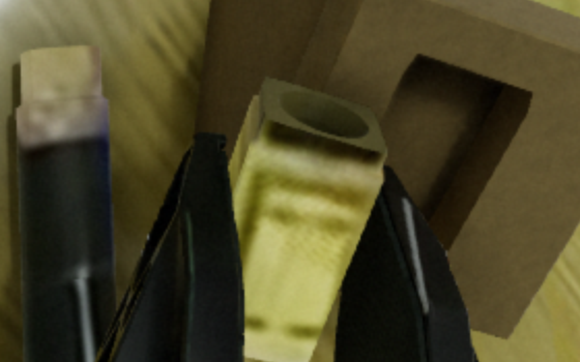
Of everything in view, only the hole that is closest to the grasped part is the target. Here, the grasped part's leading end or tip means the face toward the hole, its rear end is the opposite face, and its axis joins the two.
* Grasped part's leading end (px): (281, 188)
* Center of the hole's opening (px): (426, 170)
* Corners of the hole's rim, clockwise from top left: (413, 51), (537, 94), (437, 275), (322, 241)
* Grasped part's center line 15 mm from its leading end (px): (286, 233)
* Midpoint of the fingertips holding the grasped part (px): (292, 154)
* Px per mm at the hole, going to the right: 5.4
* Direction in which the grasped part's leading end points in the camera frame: [-0.05, -0.29, 0.96]
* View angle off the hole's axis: 35 deg
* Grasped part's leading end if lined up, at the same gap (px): (431, 182)
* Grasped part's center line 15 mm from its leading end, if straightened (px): (284, 241)
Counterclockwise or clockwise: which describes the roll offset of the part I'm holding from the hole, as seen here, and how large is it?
Counterclockwise, 2°.
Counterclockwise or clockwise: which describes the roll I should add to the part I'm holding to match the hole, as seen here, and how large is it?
Clockwise, 2°.
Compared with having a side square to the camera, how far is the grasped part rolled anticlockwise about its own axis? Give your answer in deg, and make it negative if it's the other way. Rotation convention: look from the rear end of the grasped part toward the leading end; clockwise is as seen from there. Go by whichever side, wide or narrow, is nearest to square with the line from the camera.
-24
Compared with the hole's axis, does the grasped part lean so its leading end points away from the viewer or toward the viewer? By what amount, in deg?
Away, 5 deg
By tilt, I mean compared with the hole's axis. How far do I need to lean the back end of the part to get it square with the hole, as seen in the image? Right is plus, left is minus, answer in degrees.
-2°
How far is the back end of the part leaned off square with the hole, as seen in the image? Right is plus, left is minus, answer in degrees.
2°
